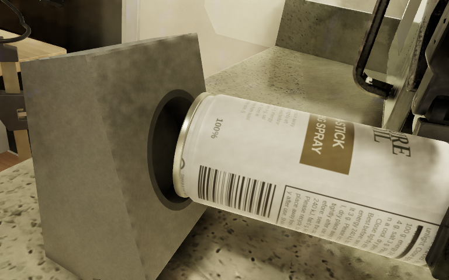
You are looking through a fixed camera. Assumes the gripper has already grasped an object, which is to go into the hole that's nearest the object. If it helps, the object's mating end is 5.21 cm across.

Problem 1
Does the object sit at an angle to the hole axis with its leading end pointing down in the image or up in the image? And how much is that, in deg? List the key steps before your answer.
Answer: Leading end at (194, 144)
50 mm back along its center line: (298, 170)
If it were straight, that would be at (300, 145)
The difference has a component of 25.3 px down in the image
At about 2.28 px/mm, that's 25.3 / 2.28 = 11.1 mm
Its rear end leans asin(11.1 / 50) = 13° that way, so its leading end points up in the image
=> up, 13°
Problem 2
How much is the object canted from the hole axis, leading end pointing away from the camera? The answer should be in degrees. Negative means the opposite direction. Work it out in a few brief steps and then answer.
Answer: If it were straight, the object would be seen about 63° from end-on
It's seen about 73° from end-on
Its rear end leans 73 - 63 = 10° away from the camera, so its leading end points toward the camera
=> -10
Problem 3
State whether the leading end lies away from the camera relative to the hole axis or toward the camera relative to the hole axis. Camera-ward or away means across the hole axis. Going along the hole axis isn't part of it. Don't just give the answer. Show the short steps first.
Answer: Leading end at (194, 144), hole at (182, 149)
Gap along the axis ≈ 8.3 mm
Pushed straight in, it lands at (179, 144)
Its miss has a component of 2.9 px toward the camera
Scale that way ≈ 0.99 px/mm
Offset = 2.9 / 0.99 = 2.9 mm
=> toward
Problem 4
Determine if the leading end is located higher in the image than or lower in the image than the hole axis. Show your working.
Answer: Leading end at (194, 144), hole at (182, 149)
Gap along the axis ≈ 8.3 mm
Pushed straight in, it lands at (179, 144)
Its miss has a component of 5.5 px up in the image
Scale that way ≈ 2.02 px/mm
Offset = 5.5 / 2.02 = 2.7 mm
=> higher
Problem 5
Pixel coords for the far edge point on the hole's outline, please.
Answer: (204, 149)
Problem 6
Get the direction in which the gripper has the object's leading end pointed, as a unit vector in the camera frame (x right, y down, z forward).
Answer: [-0.95, -0.23, 0.20]
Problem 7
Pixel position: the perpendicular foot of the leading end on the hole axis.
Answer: (197, 149)
